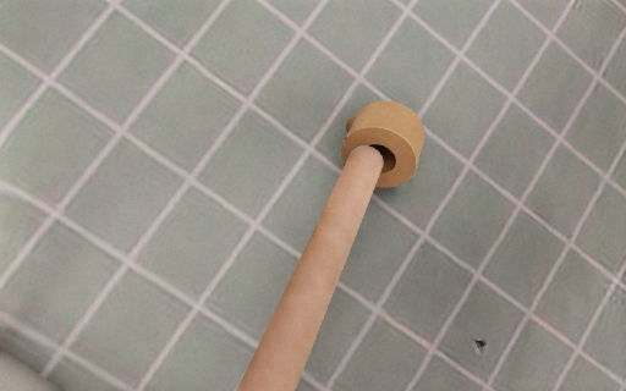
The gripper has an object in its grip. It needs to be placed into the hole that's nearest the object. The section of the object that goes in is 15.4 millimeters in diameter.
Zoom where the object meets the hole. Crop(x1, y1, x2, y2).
crop(280, 100, 430, 250)
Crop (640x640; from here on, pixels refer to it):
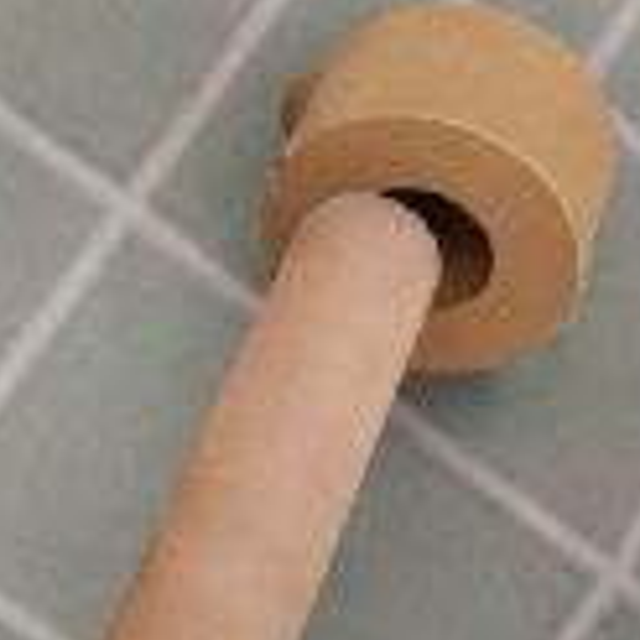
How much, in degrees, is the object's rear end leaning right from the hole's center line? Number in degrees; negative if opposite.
-1
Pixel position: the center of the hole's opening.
(416, 251)
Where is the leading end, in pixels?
(376, 236)
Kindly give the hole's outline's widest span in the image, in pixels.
156
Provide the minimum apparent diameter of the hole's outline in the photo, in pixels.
118
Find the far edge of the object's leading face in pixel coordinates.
(359, 279)
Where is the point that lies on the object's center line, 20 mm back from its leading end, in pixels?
(321, 363)
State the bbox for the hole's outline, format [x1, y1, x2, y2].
[341, 188, 493, 310]
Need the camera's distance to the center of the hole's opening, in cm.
19.6 cm
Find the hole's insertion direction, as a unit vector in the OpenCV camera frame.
[0.34, -0.67, 0.66]
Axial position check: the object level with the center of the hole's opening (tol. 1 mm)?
Yes
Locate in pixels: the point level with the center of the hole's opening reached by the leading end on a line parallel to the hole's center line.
(378, 232)
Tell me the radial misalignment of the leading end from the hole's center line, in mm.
4
